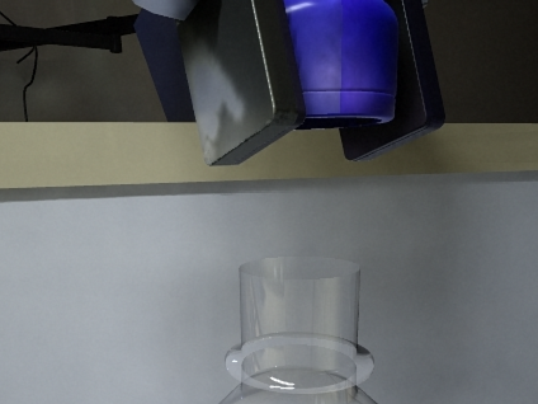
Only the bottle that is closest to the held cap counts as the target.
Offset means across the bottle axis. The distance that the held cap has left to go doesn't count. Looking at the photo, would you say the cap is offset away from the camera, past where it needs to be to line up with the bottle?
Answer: No

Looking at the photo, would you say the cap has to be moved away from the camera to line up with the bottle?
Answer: Yes

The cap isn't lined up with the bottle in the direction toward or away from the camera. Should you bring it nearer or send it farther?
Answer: Farther

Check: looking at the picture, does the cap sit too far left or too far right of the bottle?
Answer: Too far right
